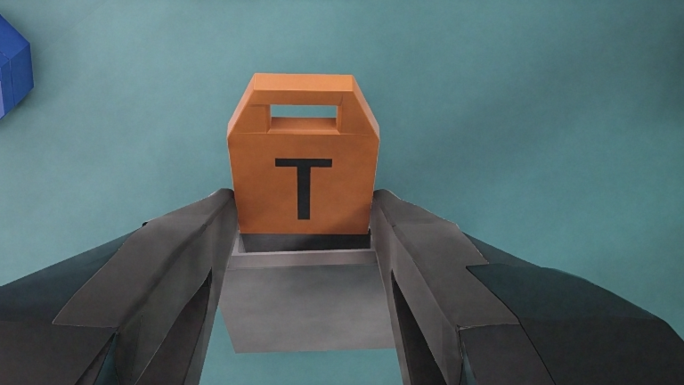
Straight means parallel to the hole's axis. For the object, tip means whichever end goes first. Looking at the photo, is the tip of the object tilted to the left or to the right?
To the left.
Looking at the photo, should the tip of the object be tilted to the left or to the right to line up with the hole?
To the right.
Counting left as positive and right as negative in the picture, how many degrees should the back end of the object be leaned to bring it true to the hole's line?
4°
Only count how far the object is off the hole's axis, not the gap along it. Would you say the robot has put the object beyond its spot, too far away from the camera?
Yes
